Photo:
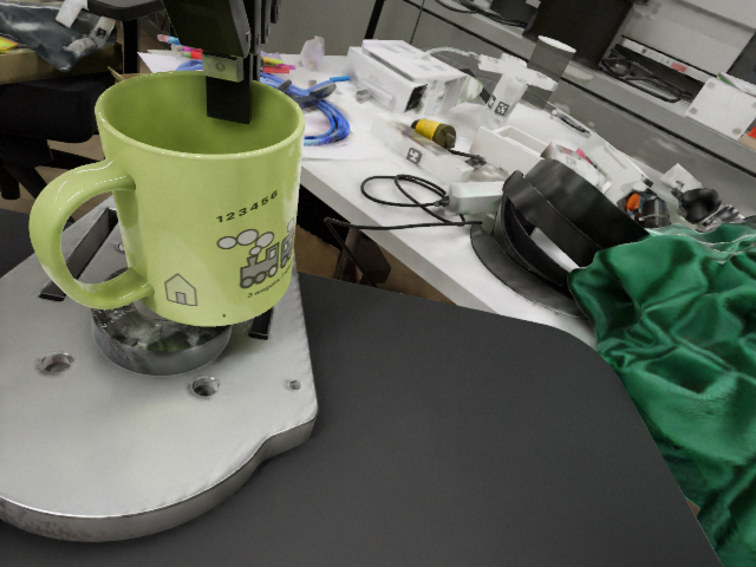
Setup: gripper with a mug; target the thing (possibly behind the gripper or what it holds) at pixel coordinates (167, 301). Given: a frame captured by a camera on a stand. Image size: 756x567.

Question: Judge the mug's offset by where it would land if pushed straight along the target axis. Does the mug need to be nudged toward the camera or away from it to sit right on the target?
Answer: Toward it
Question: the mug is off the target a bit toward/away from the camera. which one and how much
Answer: away, 14.7 mm
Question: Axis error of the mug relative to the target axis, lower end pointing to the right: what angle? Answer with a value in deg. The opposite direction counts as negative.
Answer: 8
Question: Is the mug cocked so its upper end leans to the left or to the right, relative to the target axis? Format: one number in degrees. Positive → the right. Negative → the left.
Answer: -8
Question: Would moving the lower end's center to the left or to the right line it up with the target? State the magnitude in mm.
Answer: left, 22.4 mm
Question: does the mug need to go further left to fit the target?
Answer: yes
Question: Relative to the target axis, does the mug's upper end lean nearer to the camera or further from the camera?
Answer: nearer
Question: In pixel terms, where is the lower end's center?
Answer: (214, 272)
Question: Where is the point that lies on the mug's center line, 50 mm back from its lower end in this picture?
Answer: (210, 196)
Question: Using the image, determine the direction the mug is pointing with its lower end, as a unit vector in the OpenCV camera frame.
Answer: [-0.17, 0.74, 0.65]
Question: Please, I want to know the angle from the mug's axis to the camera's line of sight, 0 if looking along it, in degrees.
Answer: 49°
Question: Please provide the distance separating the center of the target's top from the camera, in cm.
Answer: 29.0 cm
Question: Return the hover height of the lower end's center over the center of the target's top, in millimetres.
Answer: 10.5 mm
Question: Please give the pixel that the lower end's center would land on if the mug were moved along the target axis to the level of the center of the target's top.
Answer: (212, 287)
